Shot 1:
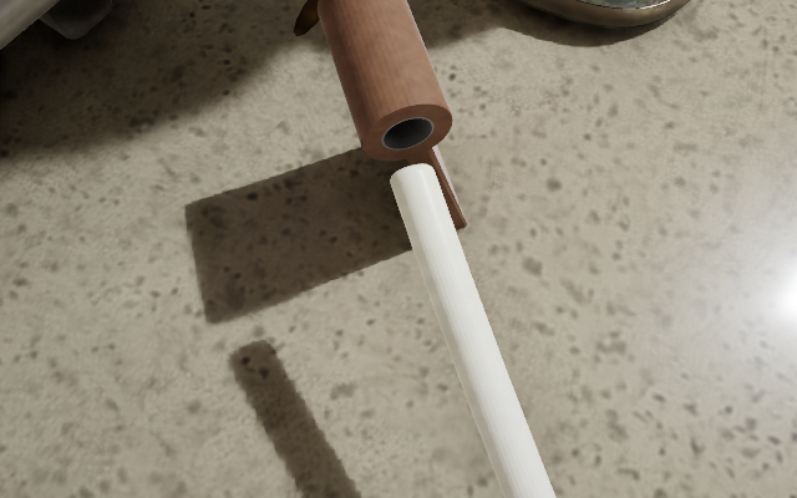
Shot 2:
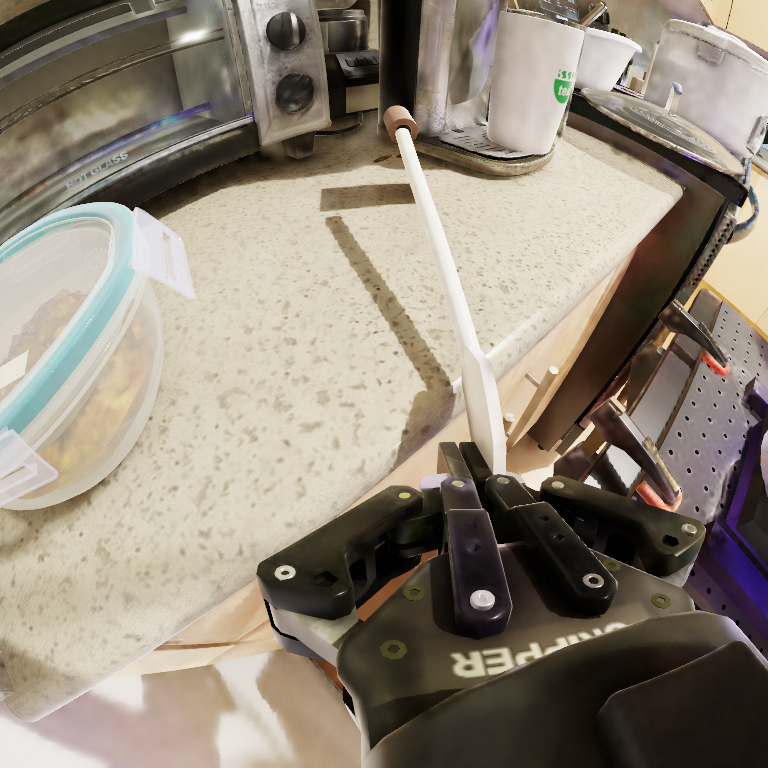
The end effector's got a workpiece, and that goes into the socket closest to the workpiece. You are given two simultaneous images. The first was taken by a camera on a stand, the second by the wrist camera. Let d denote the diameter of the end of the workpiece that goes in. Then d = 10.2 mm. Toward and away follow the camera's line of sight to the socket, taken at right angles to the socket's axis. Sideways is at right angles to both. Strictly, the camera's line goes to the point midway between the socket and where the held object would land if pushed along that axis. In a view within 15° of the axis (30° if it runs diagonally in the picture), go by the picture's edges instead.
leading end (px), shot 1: (409, 168)
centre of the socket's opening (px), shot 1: (407, 134)
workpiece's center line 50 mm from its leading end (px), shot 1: (483, 391)
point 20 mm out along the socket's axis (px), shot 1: (435, 209)
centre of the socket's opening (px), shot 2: (403, 131)
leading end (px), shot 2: (402, 132)
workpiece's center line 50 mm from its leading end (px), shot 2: (413, 176)
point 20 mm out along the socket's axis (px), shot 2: (407, 139)
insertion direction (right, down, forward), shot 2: [-0.10, -0.82, 0.57]
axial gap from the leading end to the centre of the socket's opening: 10 mm
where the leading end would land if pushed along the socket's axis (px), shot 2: (400, 128)
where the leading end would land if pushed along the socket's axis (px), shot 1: (396, 131)
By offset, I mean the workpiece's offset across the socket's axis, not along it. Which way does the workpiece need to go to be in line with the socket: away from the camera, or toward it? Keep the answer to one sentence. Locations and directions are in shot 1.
It needs to go away from the camera.
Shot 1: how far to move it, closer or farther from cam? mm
farther, 3 mm
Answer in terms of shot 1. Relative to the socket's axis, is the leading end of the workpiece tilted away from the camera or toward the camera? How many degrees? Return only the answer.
toward, 16°
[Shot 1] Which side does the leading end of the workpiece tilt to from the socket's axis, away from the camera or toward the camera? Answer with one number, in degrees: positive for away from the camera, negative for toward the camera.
-16
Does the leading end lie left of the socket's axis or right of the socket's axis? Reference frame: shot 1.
left
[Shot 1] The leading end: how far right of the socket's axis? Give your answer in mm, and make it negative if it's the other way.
-2
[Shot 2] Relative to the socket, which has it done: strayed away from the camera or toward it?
toward
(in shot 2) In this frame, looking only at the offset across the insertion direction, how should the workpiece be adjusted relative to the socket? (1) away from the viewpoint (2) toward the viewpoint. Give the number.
1
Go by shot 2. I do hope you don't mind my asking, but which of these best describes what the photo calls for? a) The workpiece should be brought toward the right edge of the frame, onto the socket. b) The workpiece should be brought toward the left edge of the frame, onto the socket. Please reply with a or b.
a
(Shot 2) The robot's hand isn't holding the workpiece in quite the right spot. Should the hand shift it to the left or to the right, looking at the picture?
It should shift it to the right.
